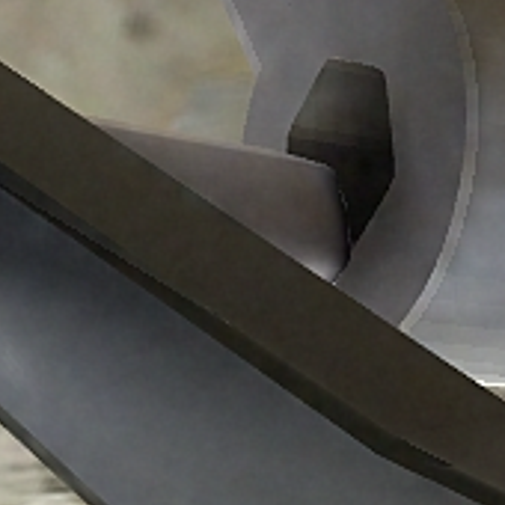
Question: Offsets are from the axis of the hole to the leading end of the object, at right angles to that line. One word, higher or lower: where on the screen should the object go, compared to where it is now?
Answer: higher
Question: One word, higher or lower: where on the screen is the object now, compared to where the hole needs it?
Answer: lower
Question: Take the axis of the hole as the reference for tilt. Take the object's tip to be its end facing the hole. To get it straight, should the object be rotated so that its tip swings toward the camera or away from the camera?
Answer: Toward the camera
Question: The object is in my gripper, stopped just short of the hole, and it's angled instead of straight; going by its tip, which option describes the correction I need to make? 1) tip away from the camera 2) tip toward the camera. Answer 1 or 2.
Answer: 2
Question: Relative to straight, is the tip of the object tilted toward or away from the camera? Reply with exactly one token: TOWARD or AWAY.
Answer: AWAY
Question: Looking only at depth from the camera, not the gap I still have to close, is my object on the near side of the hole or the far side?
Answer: It's on the near side.
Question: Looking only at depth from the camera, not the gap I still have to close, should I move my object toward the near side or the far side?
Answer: Toward the far side.
